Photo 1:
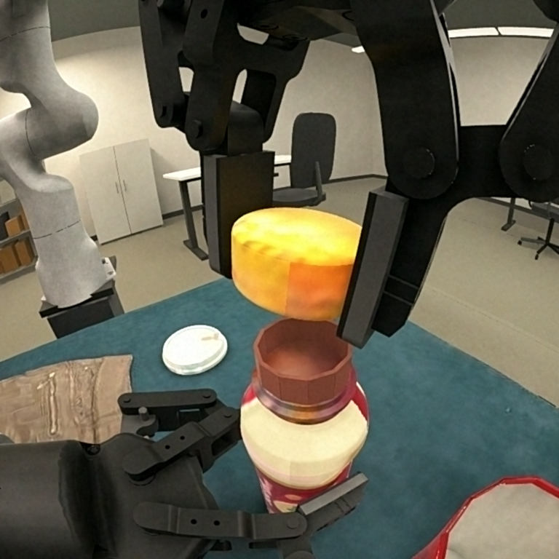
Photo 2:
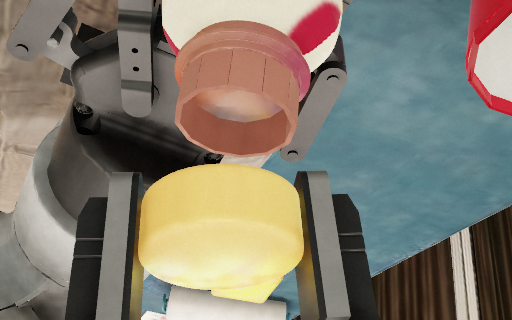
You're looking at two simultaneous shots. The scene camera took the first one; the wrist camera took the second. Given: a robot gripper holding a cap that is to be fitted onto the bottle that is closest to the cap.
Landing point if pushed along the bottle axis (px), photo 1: (303, 341)
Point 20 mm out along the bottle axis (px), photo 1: (301, 290)

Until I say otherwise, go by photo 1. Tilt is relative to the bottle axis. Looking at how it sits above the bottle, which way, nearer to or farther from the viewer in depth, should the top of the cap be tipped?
Away from the viewer
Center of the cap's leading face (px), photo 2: (222, 200)
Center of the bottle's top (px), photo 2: (234, 125)
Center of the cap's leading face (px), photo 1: (300, 280)
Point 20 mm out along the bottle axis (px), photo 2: (224, 190)

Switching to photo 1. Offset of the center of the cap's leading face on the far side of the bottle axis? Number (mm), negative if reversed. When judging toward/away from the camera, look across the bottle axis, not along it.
0
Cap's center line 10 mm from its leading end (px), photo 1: (304, 249)
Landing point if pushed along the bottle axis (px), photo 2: (234, 124)
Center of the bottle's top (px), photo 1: (303, 342)

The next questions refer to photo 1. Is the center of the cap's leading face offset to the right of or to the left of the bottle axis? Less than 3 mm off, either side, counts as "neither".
neither
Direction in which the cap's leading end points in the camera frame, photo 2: [-0.06, -0.84, 0.55]
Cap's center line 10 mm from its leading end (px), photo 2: (223, 236)
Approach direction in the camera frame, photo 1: [0.08, 0.88, 0.47]

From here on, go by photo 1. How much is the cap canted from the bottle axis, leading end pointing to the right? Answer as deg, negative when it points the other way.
-9

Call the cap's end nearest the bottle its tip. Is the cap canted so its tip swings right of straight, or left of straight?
Left

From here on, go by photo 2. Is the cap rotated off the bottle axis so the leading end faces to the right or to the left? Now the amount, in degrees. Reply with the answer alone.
Left, 9°
